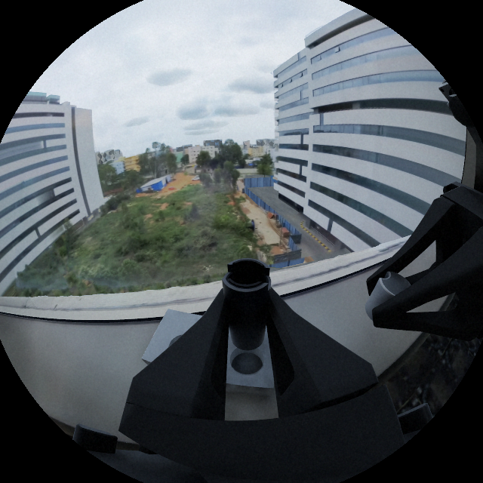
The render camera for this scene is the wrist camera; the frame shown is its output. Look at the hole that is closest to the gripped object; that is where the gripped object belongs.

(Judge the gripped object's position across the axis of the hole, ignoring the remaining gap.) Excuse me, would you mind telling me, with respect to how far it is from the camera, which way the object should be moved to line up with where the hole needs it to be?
Nearer the camera
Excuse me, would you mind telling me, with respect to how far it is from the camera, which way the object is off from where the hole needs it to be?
Too far from the camera
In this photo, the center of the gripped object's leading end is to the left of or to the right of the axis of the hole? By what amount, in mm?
0 mm
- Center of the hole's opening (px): (247, 359)
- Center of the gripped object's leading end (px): (247, 336)
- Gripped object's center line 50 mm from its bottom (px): (246, 288)
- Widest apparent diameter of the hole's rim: 34 px
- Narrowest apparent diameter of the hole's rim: 29 px
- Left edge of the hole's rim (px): (229, 358)
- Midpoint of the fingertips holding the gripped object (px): (246, 294)
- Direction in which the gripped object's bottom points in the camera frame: [0.03, 0.85, 0.52]
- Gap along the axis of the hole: 13 mm
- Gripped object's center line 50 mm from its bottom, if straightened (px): (247, 287)
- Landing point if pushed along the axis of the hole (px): (247, 344)
